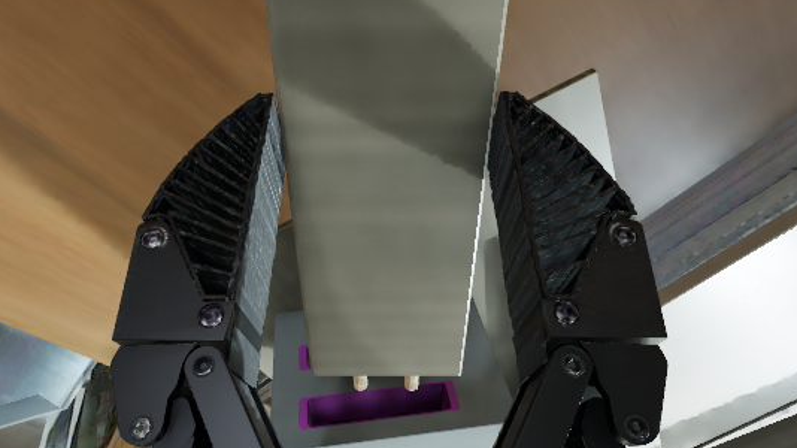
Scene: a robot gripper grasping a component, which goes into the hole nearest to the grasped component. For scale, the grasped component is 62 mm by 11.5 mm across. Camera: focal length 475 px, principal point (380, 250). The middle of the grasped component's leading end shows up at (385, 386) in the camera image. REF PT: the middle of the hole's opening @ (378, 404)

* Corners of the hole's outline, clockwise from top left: (306, 399), (444, 382), (452, 409), (307, 427)
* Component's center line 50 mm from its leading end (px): (385, 296)
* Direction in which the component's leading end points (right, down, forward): [0.01, 0.84, 0.55]
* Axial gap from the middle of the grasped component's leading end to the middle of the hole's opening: 13.4 mm
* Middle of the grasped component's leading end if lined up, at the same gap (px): (378, 386)
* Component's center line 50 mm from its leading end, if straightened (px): (385, 307)
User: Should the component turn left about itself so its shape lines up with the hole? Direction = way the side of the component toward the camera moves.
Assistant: No
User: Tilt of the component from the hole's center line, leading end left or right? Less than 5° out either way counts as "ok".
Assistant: ok
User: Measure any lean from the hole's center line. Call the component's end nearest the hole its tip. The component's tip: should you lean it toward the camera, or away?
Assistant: away
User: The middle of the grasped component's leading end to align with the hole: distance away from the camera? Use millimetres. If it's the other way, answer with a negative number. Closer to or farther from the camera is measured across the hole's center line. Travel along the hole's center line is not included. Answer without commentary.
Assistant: -0.3
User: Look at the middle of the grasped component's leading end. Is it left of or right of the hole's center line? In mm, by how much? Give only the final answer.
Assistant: Right, 3.3 mm
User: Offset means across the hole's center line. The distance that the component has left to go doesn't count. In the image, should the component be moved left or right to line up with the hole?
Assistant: Left
